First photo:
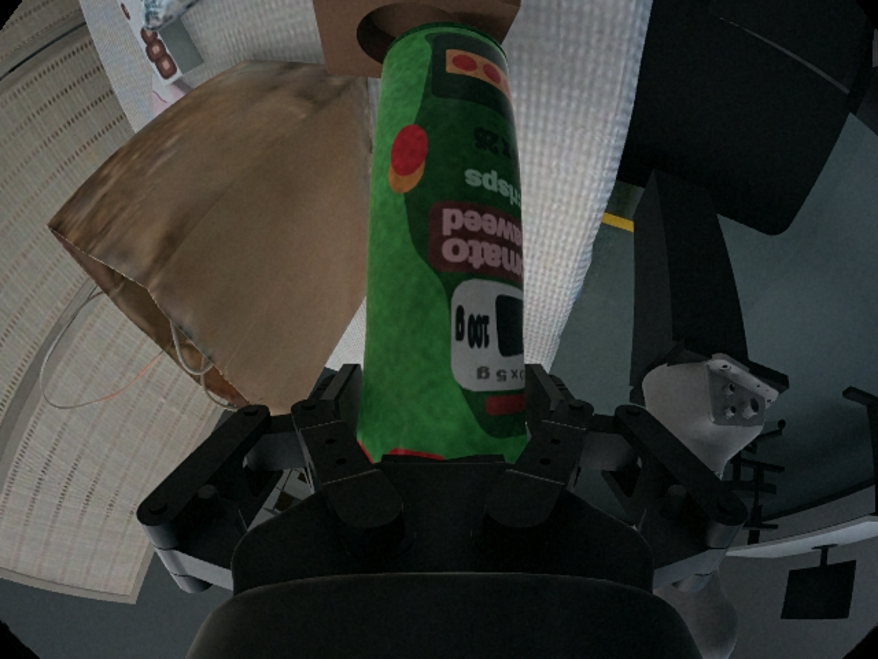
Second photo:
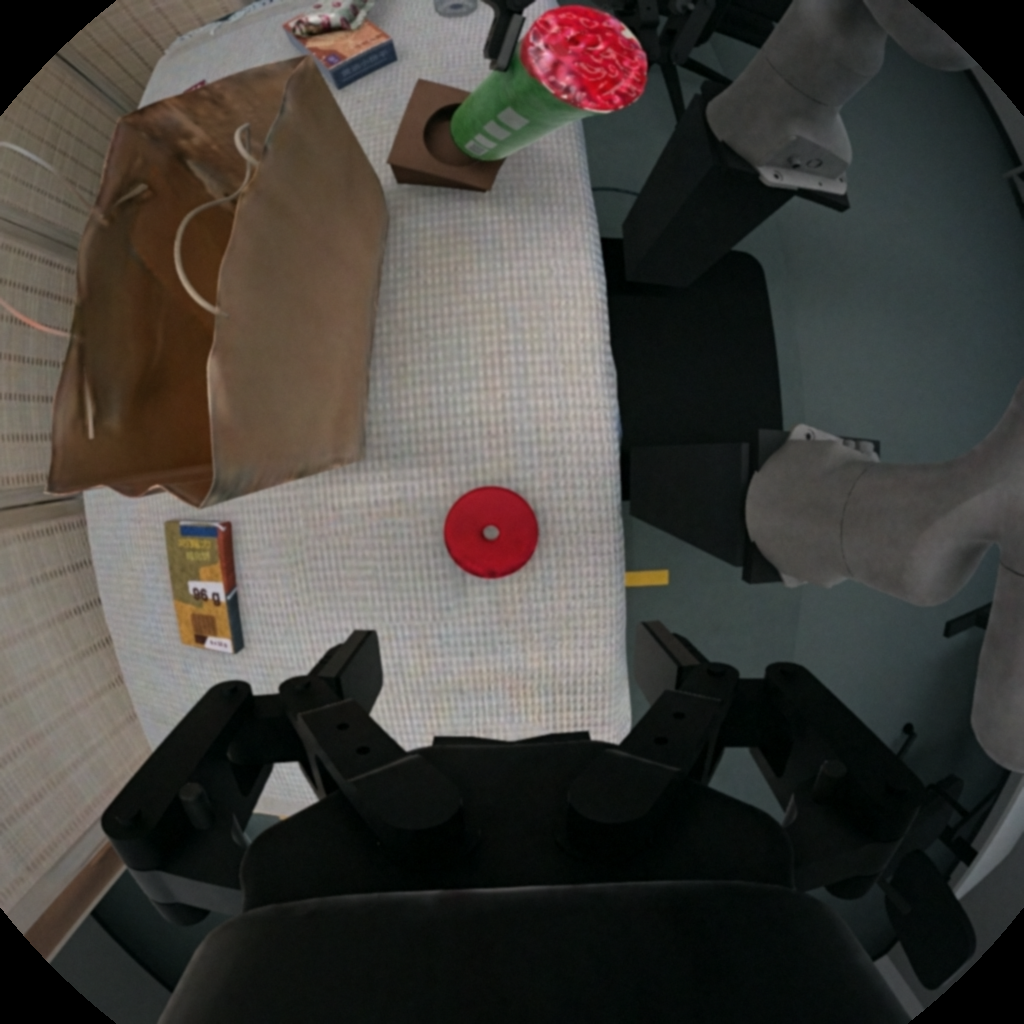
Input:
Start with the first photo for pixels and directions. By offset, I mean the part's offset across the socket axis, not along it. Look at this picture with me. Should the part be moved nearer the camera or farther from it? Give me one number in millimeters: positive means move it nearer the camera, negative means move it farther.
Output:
-9.8 mm
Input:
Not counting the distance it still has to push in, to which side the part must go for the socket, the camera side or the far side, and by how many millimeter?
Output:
To the far side, 9.8 mm.
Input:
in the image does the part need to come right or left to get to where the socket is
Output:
left
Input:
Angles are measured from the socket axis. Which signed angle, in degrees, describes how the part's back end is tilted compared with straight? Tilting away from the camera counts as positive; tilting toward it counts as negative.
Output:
-10°
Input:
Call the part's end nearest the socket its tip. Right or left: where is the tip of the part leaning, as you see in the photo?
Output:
left
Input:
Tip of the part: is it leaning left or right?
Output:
Left.
